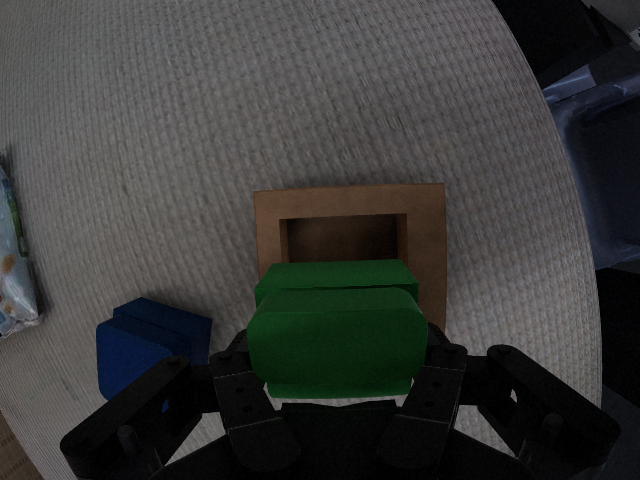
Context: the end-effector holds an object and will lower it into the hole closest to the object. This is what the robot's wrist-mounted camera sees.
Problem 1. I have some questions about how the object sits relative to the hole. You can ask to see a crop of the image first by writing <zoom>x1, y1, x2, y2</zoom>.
<zoom>140, 70, 510, 440</zoom>
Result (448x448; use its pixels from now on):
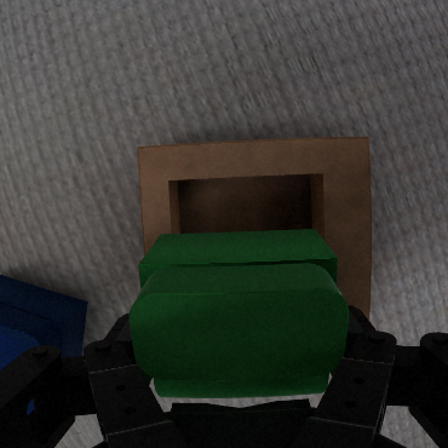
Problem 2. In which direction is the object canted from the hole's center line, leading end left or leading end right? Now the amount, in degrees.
right, 0.7°
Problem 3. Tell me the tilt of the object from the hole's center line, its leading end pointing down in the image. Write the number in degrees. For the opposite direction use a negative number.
-6.9
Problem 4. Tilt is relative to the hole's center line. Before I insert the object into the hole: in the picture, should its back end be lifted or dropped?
Lifted
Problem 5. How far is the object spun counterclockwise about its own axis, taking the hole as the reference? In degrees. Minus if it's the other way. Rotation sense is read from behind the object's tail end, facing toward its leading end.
-0.5
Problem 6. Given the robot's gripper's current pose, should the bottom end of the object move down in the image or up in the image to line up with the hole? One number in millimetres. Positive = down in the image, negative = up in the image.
-20
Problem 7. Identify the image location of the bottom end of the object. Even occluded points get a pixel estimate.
(239, 303)
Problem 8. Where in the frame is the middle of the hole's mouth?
(249, 253)
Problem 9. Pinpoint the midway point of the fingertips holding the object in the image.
(239, 324)
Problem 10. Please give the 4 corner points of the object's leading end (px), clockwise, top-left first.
(159, 234), (315, 228), (310, 361), (172, 364)
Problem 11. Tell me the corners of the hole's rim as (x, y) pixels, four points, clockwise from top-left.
(168, 180), (323, 173), (324, 320), (178, 328)
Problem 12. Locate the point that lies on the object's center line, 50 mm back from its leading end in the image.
(240, 371)
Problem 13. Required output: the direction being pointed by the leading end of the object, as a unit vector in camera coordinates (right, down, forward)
[0.05, -0.19, 0.98]
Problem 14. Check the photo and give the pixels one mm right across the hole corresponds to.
2.3
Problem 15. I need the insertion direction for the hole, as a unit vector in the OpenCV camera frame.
[0.03, -0.07, 1.00]
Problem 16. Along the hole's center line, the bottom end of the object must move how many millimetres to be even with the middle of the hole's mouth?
Can't tell exactly from nearly end-on: roughly 3 to 21 mm. A side view would settle it.
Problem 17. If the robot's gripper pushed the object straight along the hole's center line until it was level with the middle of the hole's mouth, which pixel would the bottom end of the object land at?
(239, 297)
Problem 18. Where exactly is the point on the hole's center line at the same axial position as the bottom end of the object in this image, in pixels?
(250, 257)
